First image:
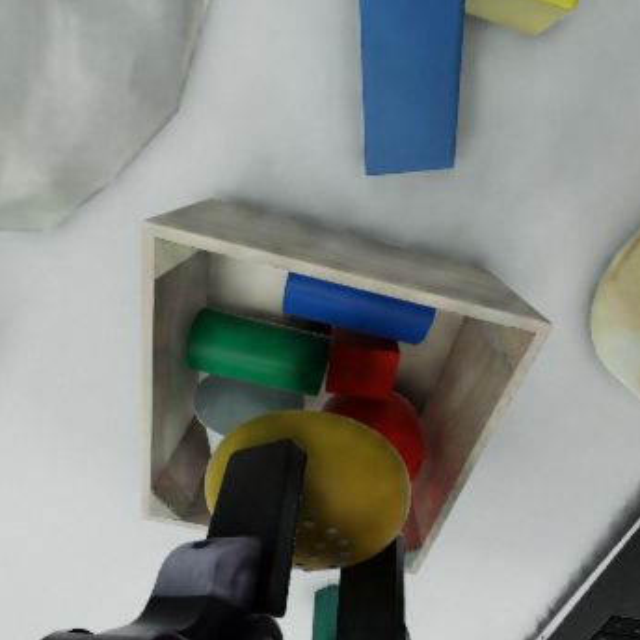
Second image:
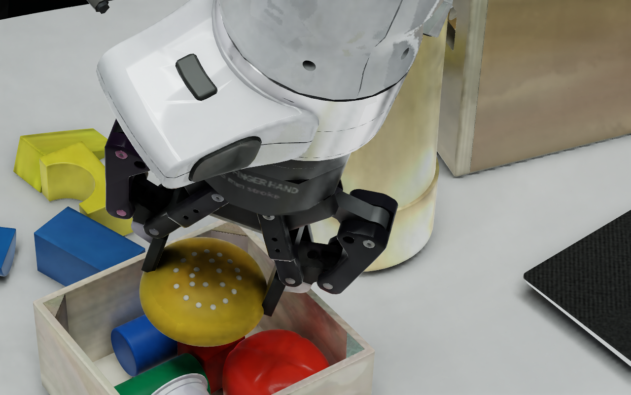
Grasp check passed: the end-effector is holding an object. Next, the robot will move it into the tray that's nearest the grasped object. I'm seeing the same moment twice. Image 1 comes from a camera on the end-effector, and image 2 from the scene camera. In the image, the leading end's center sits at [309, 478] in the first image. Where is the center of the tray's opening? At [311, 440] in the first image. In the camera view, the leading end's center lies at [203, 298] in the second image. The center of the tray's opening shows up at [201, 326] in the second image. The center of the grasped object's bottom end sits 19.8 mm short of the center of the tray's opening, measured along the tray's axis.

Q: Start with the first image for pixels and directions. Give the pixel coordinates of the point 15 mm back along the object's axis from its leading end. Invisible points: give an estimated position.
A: [304, 519]
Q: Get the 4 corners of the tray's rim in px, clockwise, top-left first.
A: [154, 236], [540, 333], [410, 567], [149, 515]
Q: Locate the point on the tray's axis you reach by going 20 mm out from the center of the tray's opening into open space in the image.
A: [307, 478]
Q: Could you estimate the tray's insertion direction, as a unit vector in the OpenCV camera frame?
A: [0.05, -0.49, 0.87]
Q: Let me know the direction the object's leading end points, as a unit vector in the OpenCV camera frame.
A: [0.07, -0.61, 0.79]
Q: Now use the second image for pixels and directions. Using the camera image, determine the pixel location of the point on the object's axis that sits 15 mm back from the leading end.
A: [205, 279]
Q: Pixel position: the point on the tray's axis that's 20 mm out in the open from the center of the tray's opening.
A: [201, 298]
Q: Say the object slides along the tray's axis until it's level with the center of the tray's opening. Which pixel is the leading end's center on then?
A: [203, 325]
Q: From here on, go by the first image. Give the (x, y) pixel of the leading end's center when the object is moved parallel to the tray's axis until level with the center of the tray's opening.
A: [313, 441]
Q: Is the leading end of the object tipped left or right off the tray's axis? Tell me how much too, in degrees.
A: 0 deg
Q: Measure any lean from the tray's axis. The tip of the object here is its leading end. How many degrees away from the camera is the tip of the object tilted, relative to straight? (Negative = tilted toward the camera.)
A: -8°
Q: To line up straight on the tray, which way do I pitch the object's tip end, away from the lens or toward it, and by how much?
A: Away from the lens, 8°
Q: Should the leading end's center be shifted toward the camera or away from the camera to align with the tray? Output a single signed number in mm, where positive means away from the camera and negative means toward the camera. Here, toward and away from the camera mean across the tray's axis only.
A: -0.3
